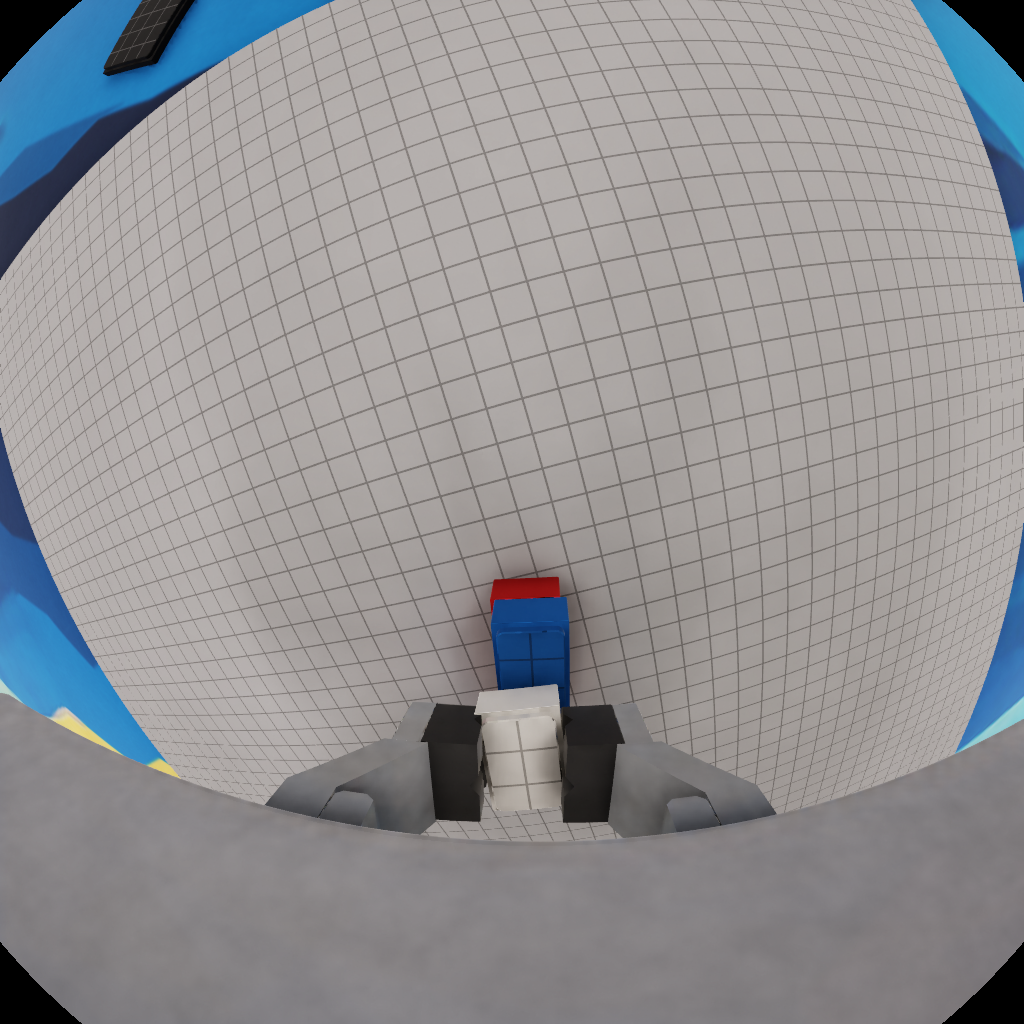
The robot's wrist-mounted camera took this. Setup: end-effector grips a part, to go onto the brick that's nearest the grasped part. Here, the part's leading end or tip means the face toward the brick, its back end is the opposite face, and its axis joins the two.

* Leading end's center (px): x=525, y=738
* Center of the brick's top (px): x=534, y=715
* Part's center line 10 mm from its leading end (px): x=524, y=763
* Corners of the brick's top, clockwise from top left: x=494, y=632, x=565, y=630, x=566, y=776, x=510, y=777
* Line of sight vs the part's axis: 31°
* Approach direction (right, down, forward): [0.05, -0.33, 0.94]
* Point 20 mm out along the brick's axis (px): x=533, y=785
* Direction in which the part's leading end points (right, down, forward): [0.04, -0.05, 1.00]
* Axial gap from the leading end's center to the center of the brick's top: 7 mm
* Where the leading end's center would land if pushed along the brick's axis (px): x=526, y=714
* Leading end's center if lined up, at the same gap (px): x=534, y=739
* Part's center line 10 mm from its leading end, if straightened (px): x=523, y=774
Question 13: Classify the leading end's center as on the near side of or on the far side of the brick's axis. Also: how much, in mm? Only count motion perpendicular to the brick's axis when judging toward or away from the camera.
0 mm
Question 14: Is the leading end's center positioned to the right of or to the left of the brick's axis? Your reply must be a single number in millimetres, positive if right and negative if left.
-2
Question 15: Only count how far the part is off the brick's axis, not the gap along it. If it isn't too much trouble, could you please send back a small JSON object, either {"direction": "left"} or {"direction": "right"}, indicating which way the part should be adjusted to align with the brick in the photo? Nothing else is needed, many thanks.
{"direction": "right"}
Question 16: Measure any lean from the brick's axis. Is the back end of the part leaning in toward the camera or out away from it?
toward
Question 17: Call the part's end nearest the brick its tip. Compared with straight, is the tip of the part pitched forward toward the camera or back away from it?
The tip is pitched back away from the camera.
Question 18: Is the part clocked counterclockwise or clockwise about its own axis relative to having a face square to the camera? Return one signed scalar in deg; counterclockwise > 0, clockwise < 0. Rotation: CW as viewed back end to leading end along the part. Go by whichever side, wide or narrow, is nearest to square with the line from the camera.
9
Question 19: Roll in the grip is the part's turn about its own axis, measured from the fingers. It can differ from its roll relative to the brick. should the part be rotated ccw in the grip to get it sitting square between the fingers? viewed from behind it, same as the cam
no
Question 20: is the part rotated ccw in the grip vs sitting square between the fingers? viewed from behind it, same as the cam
yes
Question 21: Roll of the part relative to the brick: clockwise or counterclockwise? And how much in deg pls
4° counterclockwise
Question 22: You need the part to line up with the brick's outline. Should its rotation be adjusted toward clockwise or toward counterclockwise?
It should be adjusted toward clockwise.
